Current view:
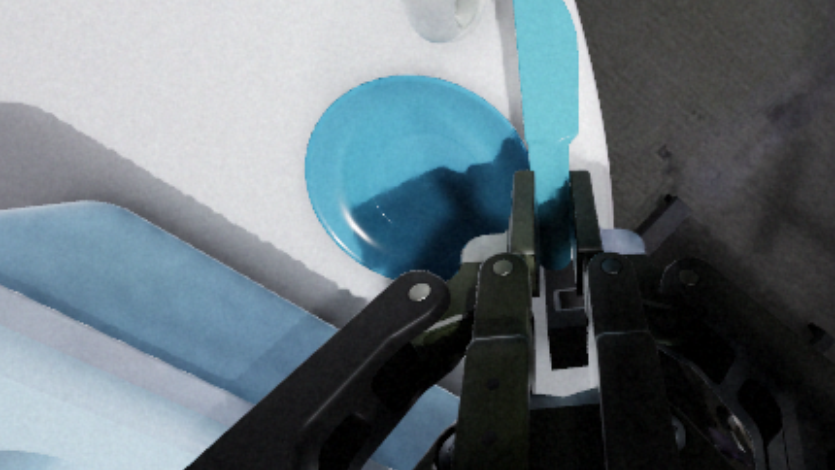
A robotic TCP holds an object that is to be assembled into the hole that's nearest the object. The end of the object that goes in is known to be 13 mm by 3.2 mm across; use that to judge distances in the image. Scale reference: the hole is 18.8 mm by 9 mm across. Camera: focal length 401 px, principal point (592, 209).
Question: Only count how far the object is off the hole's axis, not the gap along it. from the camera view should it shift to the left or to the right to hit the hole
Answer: to the right
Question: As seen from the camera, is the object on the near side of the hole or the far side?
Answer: far
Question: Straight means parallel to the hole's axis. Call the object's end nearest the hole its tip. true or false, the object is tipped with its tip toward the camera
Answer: true
